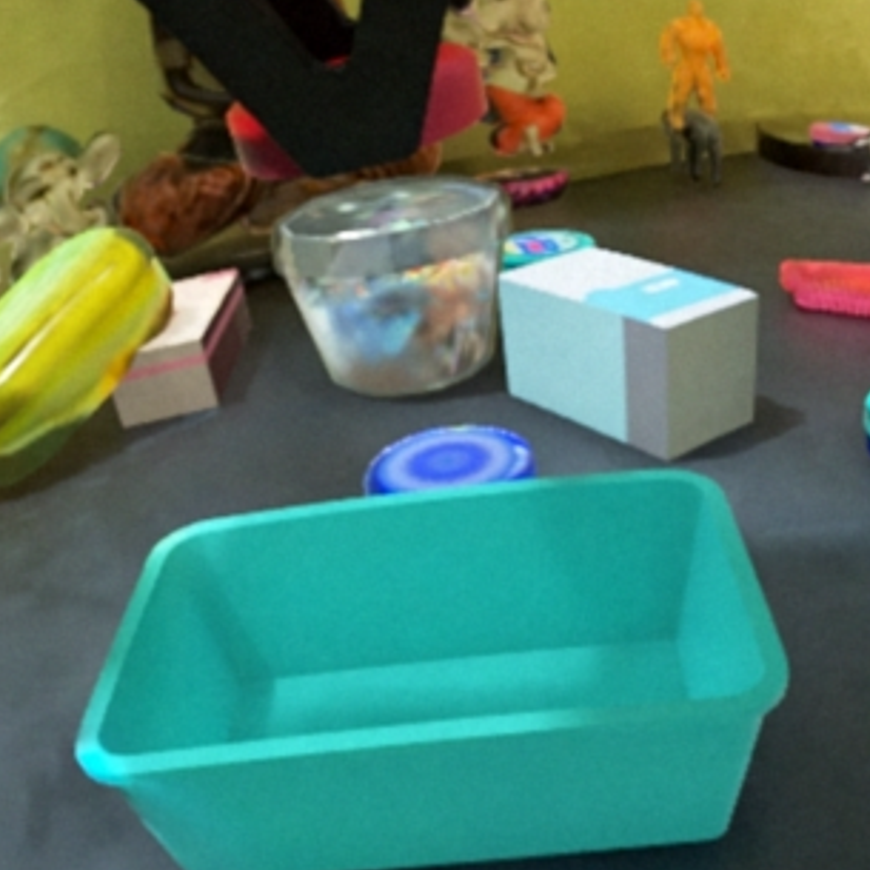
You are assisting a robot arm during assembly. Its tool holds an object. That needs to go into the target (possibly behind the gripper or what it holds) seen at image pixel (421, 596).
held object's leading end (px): (364, 134)
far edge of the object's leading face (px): (359, 111)
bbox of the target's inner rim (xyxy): [87, 477, 773, 763]
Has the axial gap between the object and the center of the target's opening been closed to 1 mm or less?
no
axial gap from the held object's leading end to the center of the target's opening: 71 mm
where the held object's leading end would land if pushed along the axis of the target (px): (430, 533)
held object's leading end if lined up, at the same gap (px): (342, 158)
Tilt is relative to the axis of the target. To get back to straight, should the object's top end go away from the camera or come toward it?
Away
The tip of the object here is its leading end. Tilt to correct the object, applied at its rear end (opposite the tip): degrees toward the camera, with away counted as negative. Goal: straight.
-5.2°
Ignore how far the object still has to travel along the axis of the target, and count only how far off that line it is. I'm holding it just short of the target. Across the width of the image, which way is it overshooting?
To the right.
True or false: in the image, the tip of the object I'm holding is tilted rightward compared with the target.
True
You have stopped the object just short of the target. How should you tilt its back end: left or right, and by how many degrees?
Right, 5.2°
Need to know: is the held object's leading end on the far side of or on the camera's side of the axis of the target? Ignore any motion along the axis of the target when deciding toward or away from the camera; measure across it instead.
far side
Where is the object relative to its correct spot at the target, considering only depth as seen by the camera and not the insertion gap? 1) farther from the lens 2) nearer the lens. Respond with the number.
1
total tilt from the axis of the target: 7.3°
